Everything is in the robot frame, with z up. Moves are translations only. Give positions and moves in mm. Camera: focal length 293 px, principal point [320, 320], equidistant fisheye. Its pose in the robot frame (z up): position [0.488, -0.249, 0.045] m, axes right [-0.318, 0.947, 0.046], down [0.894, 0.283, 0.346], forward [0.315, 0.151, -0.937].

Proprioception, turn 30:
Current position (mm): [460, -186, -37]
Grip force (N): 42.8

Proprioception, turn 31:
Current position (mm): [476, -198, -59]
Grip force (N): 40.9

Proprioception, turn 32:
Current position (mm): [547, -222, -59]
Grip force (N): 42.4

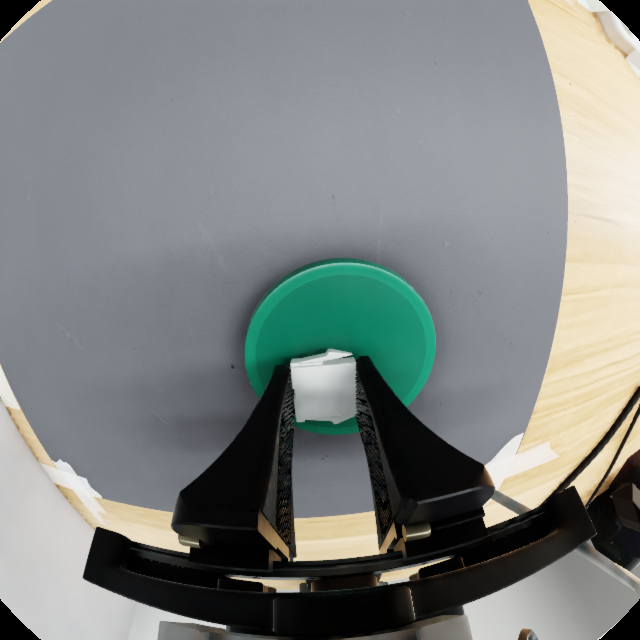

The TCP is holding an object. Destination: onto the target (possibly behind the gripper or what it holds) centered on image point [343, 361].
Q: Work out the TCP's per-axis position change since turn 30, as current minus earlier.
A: [87, -36, -22]
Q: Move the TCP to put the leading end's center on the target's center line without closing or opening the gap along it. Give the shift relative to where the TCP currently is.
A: [-10, 6, 0]
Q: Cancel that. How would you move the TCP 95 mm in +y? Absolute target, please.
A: [547, -127, -59]
